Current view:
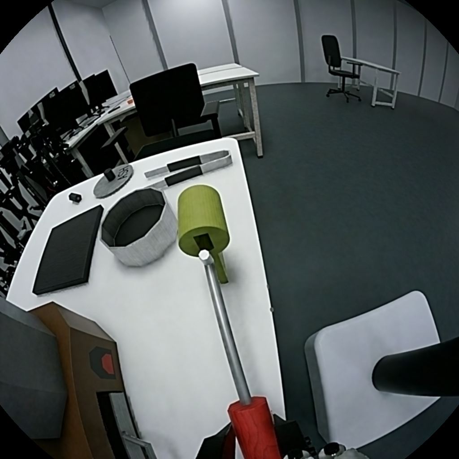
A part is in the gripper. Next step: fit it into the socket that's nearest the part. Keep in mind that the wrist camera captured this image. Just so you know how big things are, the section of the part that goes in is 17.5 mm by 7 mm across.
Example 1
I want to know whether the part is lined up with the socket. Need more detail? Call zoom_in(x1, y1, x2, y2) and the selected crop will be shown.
zoom_in(150, 210, 290, 350)
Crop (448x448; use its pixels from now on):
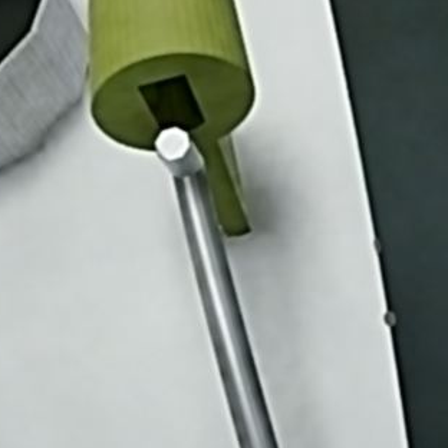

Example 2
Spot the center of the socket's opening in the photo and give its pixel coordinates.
[174, 107]

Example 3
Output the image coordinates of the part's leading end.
[178, 144]

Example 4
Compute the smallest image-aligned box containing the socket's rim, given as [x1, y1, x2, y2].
[138, 74, 204, 133]

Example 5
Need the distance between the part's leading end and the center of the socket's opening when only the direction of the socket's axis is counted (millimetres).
12.0

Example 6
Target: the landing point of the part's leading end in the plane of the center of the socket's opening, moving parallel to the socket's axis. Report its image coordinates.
[172, 99]

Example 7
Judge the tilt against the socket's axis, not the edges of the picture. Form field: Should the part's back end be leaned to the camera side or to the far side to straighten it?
The back end should be leaned 9° to the camera side.

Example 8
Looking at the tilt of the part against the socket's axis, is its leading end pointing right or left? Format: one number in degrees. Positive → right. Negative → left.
-4

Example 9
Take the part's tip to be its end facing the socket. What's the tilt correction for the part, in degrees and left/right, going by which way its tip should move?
4° right

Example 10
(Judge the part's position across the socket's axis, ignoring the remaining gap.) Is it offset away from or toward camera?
Toward

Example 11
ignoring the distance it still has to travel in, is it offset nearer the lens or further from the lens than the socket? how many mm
nearer the lens, 2.9 mm

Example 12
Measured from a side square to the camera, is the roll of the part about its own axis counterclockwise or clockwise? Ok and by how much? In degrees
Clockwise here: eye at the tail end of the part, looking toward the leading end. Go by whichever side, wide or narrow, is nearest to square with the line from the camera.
8 degrees counterclockwise
